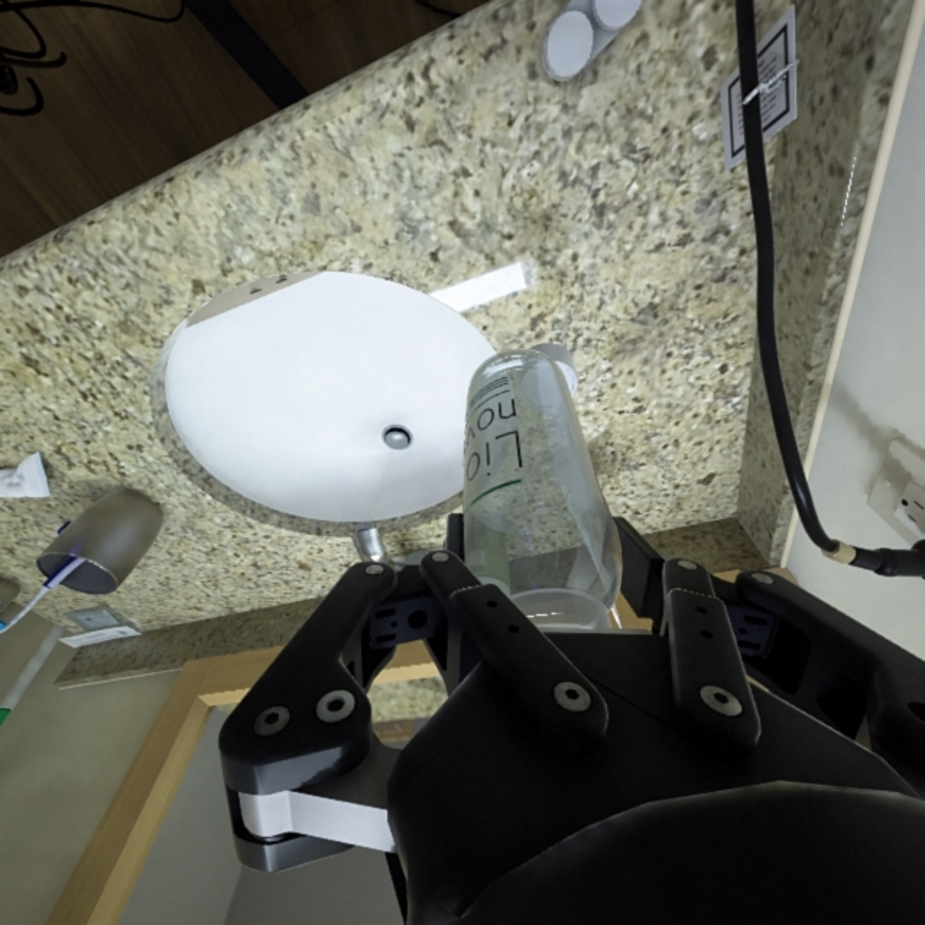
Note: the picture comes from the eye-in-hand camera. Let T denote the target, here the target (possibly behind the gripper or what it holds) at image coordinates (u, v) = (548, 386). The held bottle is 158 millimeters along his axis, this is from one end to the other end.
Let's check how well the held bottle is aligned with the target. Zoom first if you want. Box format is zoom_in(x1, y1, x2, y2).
zoom_in(370, 350, 640, 620)
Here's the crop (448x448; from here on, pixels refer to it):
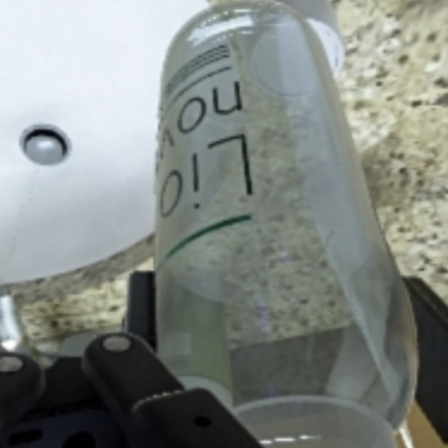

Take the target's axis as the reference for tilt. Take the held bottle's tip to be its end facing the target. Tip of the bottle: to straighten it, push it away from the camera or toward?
Away

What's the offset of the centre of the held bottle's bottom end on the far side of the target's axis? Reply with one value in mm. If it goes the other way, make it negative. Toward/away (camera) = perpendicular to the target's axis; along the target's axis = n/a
-6

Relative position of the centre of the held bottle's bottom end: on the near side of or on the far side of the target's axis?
near side

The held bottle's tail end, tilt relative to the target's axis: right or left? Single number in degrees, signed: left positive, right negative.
+1

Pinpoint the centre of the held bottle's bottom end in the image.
[242, 67]

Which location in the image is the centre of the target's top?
[296, 61]

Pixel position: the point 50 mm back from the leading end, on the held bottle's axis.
[255, 166]

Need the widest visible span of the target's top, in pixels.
97 px

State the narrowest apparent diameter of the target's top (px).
80 px

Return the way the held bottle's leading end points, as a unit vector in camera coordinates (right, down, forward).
[0.02, -0.71, 0.71]

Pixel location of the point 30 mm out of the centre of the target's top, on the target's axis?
[310, 108]

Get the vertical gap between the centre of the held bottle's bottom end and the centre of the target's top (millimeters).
5 mm

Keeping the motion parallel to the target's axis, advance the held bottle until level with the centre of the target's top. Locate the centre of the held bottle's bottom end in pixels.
[241, 60]

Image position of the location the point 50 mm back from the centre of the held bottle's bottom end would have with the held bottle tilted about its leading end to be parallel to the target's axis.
[256, 154]
